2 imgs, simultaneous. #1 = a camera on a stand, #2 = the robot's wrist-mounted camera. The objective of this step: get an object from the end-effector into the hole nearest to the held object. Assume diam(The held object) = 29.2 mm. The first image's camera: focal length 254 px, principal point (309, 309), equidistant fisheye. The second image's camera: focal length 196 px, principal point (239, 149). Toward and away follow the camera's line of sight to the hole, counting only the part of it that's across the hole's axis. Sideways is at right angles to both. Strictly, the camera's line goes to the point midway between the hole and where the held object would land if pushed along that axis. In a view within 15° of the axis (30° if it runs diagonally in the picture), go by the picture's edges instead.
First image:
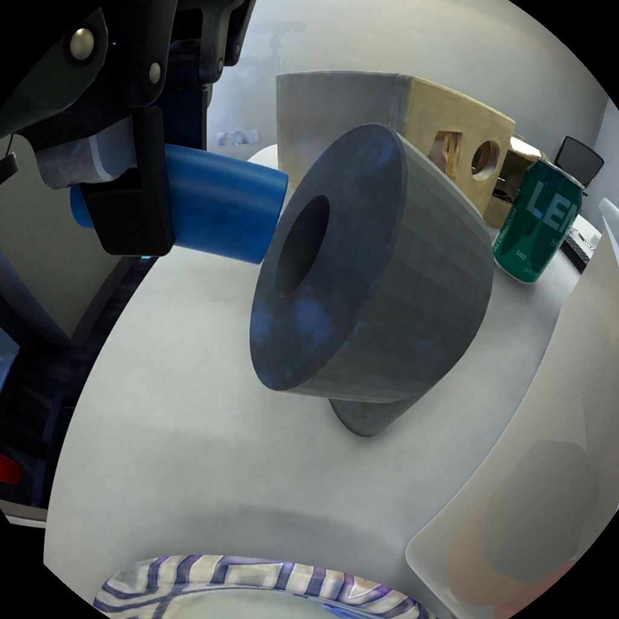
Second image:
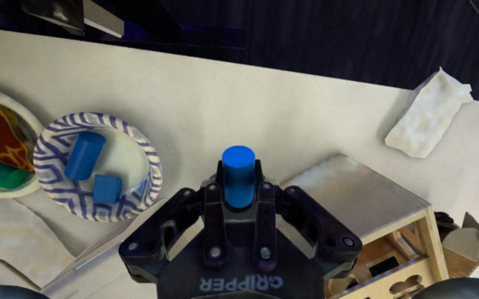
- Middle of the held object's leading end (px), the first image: (272, 218)
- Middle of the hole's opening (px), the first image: (298, 244)
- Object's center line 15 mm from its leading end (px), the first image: (224, 206)
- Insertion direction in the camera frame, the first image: [0.86, 0.28, 0.43]
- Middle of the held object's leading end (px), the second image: (239, 196)
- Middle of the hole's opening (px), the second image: (237, 198)
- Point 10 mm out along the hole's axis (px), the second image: (237, 193)
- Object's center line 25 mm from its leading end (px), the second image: (239, 181)
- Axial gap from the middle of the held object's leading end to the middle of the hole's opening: 11.3 mm
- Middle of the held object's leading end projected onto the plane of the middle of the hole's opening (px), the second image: (239, 201)
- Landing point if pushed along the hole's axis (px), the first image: (304, 232)
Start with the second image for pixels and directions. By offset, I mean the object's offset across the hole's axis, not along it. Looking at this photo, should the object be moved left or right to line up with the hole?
It should be moved left.
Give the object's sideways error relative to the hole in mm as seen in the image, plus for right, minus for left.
+1.9 mm
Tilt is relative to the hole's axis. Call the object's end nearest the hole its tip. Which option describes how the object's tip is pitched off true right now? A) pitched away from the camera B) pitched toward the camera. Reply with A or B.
B
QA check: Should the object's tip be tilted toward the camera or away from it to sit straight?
The tip should be tilted 7° away from the camera.
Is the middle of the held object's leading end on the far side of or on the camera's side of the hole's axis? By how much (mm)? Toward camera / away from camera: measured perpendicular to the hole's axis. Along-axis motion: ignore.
3.8 mm to the camera's side
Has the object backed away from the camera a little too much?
No
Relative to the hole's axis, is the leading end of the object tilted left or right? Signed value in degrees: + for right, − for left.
1
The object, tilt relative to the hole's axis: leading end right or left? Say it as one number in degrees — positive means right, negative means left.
1
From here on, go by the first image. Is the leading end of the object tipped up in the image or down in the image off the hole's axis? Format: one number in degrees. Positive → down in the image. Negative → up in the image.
-6
